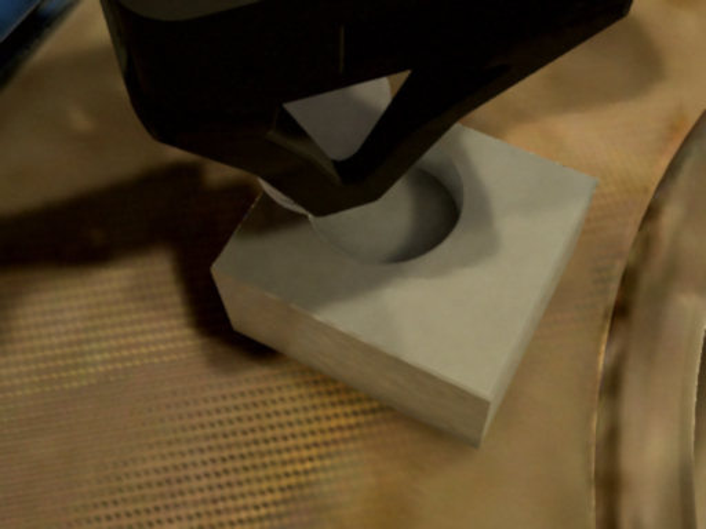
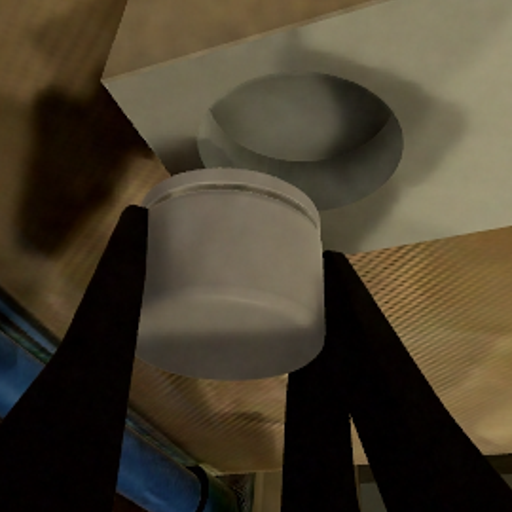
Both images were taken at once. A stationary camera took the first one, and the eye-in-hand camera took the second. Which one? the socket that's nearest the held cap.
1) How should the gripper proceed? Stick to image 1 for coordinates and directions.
Tilt the held cap's tail end 2.9° to the right and 4.0° further from the camera, pivoting on its leading end. Move the held cap 13 mm to the right and 5 mm nearer to the camera. Then push it straight in.
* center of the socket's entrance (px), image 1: [384, 193]
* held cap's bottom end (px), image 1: [323, 152]
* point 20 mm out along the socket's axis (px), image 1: [382, 141]
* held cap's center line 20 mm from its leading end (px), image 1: [311, 99]
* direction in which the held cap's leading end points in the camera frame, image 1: [0.09, 0.40, 0.91]
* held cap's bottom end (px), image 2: [229, 220]
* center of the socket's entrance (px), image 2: [299, 148]
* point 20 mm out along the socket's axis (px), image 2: [297, 246]
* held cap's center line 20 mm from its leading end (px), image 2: [221, 336]
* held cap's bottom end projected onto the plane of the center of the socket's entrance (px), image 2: [234, 173]
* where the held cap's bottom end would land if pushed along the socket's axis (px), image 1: [327, 179]
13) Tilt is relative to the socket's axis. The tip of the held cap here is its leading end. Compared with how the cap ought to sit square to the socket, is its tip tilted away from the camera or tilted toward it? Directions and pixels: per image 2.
Toward it
